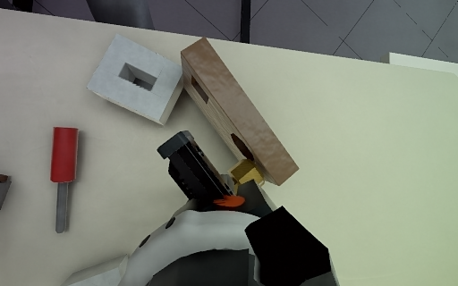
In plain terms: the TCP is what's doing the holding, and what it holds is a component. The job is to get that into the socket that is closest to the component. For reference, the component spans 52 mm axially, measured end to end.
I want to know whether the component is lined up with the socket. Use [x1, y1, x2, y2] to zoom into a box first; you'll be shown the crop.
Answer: [200, 120, 310, 230]
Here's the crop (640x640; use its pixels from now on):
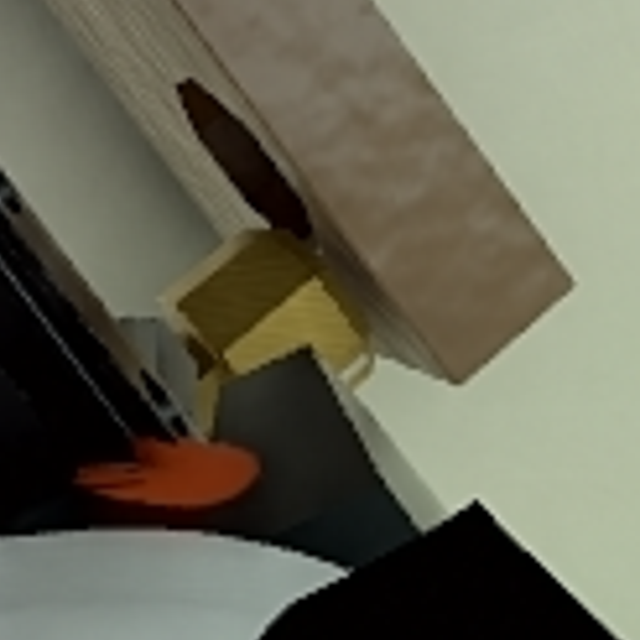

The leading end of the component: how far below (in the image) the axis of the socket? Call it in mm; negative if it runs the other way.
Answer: +21

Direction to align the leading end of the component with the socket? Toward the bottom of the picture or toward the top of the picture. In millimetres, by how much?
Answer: up, 21 mm

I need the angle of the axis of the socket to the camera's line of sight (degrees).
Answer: 77°

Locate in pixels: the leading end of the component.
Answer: (321, 287)

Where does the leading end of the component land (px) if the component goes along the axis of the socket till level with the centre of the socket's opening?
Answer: (332, 277)

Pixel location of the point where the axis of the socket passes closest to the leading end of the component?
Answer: (233, 175)

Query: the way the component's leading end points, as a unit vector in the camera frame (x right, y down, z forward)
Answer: [0.78, -0.60, 0.21]

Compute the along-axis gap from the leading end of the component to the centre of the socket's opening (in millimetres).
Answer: 2 mm
